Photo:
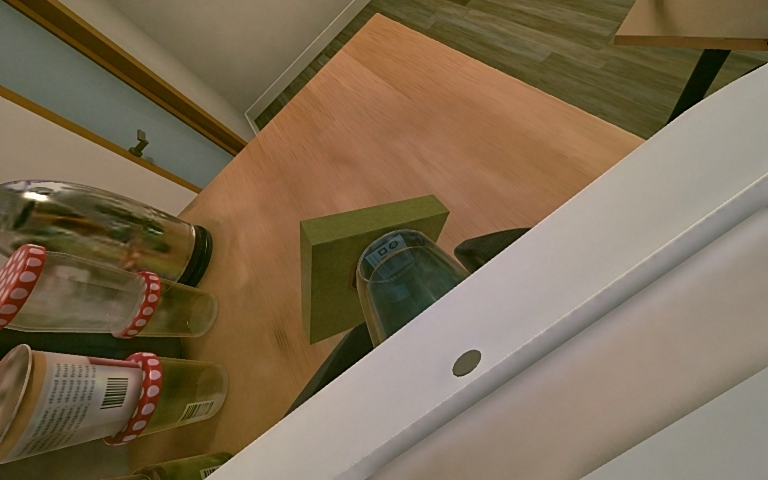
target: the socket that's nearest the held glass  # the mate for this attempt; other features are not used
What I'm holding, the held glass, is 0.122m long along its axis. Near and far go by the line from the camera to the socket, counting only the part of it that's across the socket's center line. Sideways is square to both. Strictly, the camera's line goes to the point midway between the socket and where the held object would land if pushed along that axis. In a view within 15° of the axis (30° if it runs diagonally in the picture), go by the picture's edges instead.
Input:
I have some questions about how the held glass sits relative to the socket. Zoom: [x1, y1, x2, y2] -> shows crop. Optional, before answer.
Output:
[300, 180, 510, 390]
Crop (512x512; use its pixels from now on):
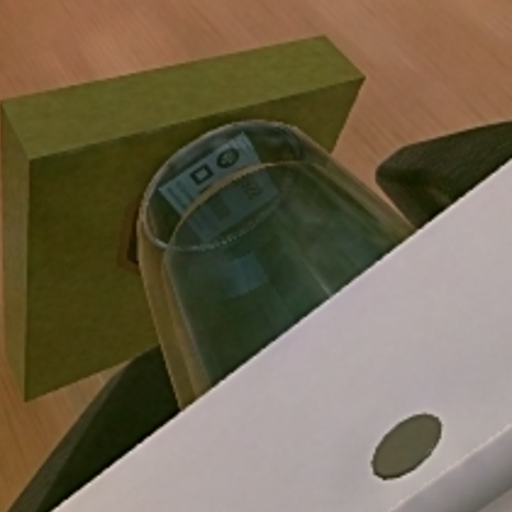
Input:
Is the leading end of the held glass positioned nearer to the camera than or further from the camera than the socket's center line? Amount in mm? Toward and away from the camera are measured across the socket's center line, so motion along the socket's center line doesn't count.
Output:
15.8 mm nearer
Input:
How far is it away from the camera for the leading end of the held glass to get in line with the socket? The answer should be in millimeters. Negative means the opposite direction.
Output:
15.8
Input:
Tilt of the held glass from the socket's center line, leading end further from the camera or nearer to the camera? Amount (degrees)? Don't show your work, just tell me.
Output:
5° further
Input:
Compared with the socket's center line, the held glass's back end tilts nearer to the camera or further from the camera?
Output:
Nearer
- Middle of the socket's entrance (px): (218, 206)
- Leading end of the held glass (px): (219, 188)
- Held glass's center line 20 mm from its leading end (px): (256, 242)
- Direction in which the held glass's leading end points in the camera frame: [-0.44, -0.64, 0.62]
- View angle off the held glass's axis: 55°
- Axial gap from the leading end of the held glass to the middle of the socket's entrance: 4.3 mm
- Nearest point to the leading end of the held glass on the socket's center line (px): (226, 217)
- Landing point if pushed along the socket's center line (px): (211, 176)
